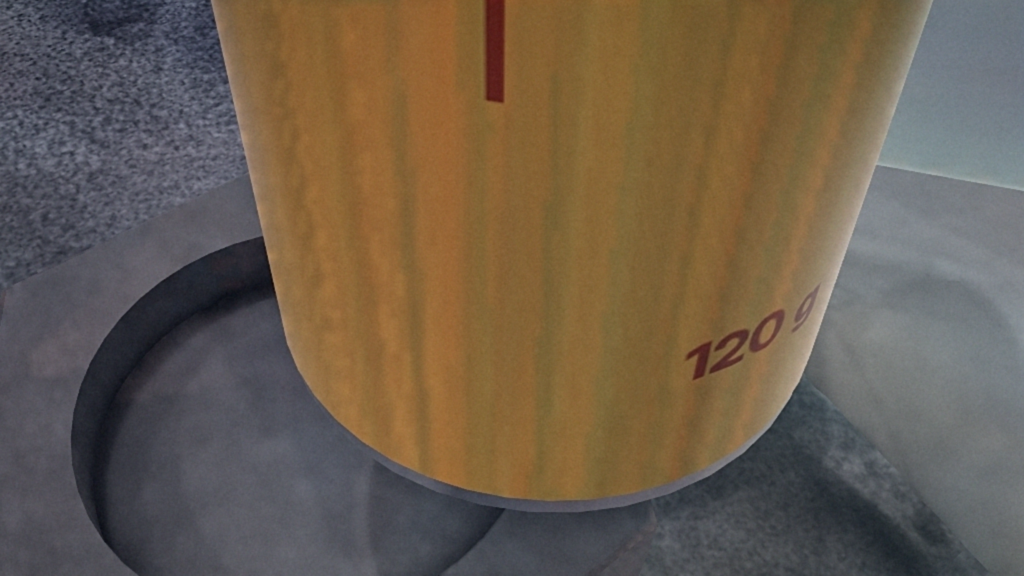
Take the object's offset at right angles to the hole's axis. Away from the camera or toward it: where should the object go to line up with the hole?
Away from it
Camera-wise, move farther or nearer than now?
Farther
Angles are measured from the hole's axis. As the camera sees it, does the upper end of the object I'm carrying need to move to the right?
Yes
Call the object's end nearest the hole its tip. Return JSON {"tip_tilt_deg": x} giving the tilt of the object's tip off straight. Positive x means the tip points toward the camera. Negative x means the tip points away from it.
{"tip_tilt_deg": 5.2}
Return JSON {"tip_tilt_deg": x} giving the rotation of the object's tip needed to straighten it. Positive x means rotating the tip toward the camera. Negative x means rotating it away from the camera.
{"tip_tilt_deg": -5.2}
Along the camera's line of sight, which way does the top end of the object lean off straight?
Away from the camera
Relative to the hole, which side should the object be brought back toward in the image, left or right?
Left
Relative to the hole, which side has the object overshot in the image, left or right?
Right
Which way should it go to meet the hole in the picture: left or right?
Left
